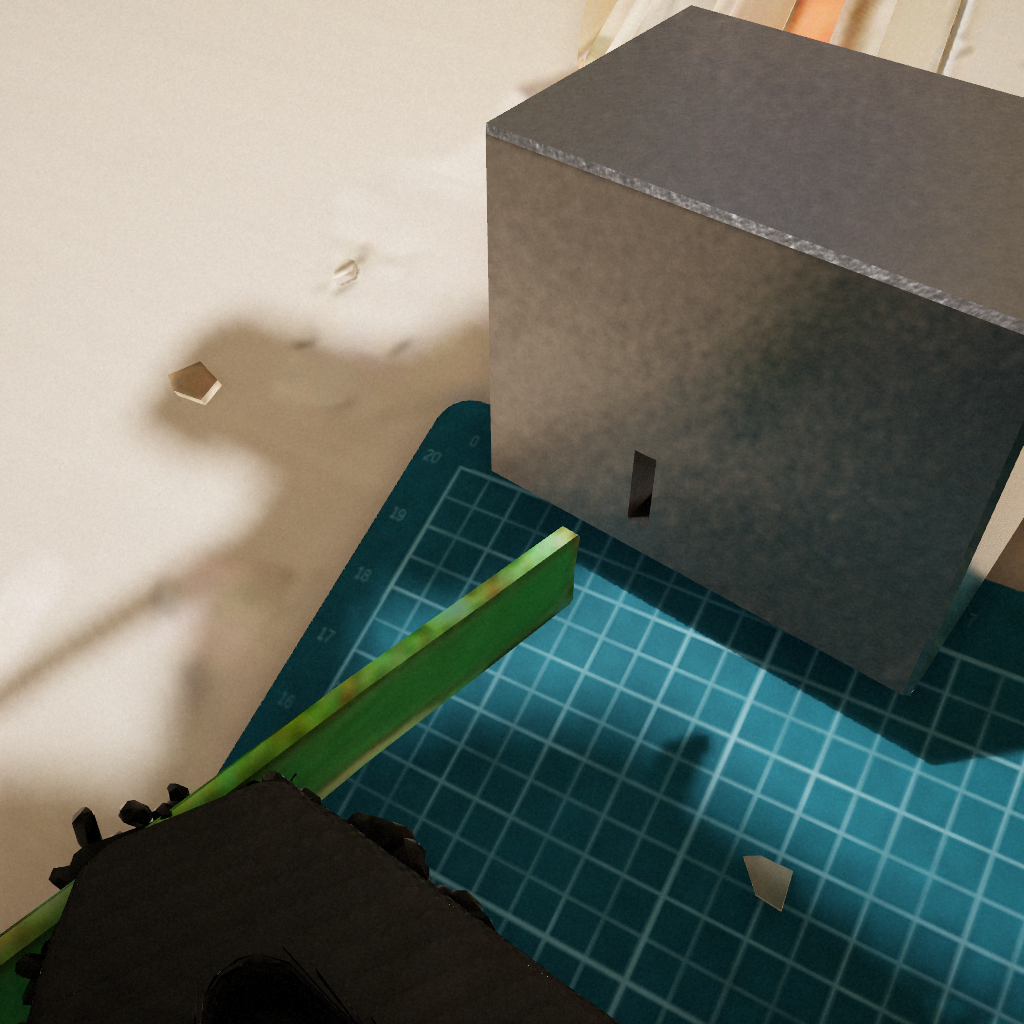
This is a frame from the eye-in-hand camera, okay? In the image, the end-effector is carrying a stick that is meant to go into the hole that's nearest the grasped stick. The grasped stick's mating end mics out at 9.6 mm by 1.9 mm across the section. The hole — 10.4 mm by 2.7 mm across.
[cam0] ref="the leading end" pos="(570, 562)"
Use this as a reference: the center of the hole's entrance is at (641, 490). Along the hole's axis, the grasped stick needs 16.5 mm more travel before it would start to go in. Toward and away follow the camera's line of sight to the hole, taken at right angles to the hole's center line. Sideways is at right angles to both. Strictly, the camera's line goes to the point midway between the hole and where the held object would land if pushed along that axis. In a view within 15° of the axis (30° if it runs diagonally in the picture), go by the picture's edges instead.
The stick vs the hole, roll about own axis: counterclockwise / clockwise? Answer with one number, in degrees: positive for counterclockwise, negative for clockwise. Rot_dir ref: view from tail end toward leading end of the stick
0.7
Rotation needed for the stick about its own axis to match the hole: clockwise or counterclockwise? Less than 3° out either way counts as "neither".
neither
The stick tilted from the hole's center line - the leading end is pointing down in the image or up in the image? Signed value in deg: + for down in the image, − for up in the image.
5.9
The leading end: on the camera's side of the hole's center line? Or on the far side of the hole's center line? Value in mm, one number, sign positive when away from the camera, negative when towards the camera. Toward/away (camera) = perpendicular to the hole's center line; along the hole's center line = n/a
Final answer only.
-4.6
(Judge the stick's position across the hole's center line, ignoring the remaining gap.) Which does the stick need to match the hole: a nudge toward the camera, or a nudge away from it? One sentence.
It needs a nudge away from the camera.
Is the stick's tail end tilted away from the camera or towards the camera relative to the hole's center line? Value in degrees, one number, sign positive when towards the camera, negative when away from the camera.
5.1
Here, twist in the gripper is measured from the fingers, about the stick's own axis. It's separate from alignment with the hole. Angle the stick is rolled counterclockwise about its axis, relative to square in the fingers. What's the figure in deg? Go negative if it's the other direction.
0.2
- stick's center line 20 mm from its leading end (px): (426, 672)
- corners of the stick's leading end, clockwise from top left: (568, 521), (583, 530), (572, 601), (558, 592)
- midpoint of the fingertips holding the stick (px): (194, 852)
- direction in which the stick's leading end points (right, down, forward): [0.65, -0.44, 0.61]
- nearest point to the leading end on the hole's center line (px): (551, 579)
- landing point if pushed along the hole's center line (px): (662, 471)
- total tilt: 7.8°
